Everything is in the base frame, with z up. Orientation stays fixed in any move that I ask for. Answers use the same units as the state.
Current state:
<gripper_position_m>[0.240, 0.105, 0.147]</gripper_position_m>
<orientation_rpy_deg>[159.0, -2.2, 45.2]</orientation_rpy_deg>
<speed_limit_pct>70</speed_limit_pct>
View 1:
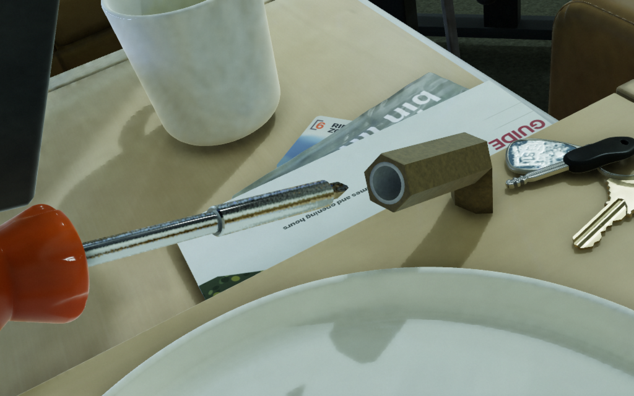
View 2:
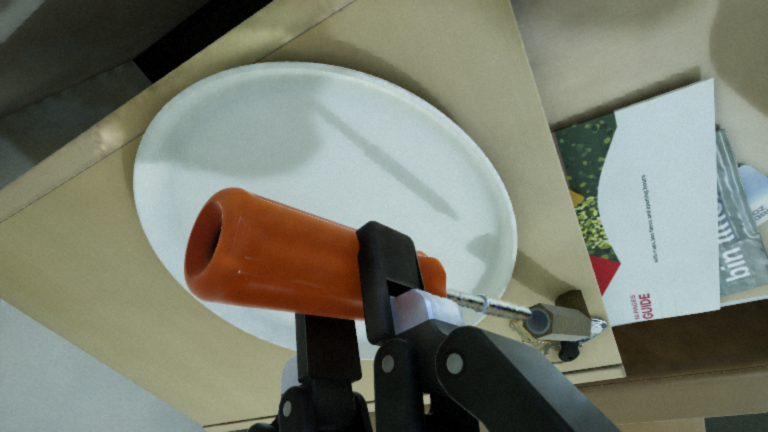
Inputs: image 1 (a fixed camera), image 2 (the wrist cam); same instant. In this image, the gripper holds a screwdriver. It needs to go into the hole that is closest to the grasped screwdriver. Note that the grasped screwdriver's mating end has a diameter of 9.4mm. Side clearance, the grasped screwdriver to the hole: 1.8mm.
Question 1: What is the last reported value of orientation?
[159.0, -2.2, 45.2]
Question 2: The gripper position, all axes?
[0.240, 0.105, 0.147]
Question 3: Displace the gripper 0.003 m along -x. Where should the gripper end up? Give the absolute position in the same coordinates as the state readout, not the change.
[0.237, 0.105, 0.147]
